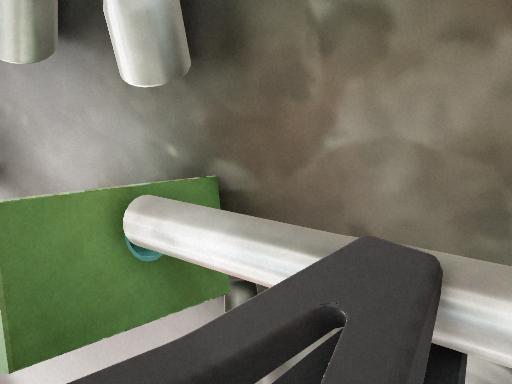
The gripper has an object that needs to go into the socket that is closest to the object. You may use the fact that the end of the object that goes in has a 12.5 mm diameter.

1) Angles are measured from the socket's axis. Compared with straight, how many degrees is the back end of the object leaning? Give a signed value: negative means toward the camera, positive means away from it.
-7°
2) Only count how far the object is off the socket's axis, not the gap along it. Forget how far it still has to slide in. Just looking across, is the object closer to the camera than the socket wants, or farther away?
closer
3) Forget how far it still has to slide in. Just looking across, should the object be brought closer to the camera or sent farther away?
farther away
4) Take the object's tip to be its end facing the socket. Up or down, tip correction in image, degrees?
Down 10°
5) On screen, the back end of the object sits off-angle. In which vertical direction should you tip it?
Up
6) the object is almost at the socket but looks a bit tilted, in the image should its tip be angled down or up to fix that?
its tip should be angled down.
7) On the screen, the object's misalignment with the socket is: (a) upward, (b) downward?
(a) upward
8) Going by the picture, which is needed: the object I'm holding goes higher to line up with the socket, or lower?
lower
